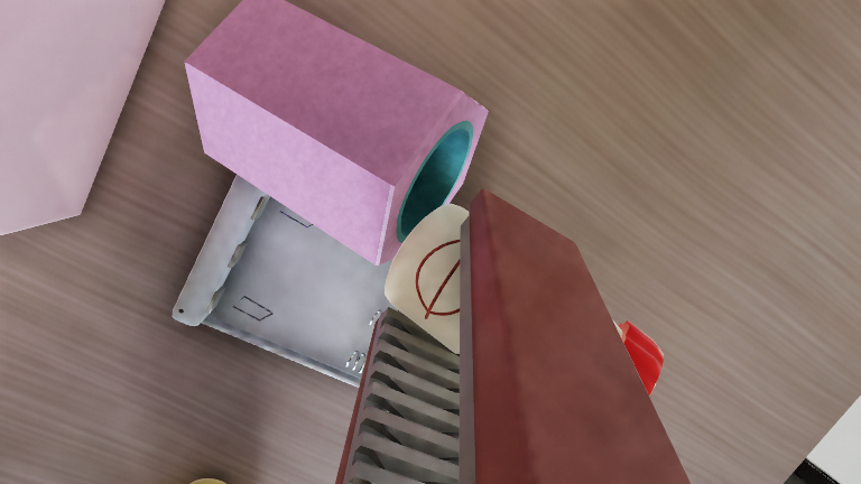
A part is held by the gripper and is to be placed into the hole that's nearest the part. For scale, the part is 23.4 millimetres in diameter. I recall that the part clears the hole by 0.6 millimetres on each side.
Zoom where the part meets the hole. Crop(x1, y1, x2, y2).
crop(200, 40, 610, 450)
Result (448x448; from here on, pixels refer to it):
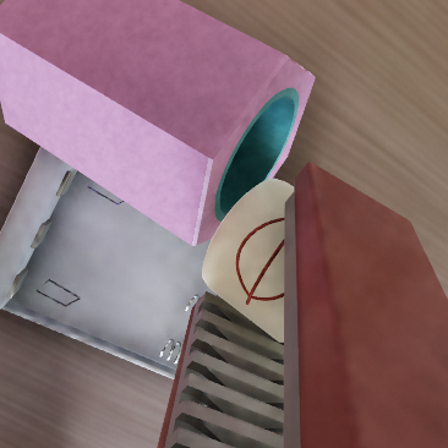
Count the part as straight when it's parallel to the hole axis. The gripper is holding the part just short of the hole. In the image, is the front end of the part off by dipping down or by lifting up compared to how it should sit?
up
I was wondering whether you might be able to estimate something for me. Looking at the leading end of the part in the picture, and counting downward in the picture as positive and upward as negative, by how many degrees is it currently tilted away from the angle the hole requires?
-2°
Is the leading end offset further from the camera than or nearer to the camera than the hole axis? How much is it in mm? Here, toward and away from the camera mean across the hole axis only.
nearer, 1.1 mm
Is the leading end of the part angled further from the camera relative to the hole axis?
yes
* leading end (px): (238, 228)
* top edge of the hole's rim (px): (293, 99)
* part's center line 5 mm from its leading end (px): (260, 243)
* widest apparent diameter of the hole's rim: 135 px
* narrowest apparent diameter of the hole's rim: 39 px
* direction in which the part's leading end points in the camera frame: [-0.79, -0.54, 0.29]
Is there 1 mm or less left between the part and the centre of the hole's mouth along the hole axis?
no
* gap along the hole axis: 3.9 mm
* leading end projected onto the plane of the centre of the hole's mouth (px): (220, 217)
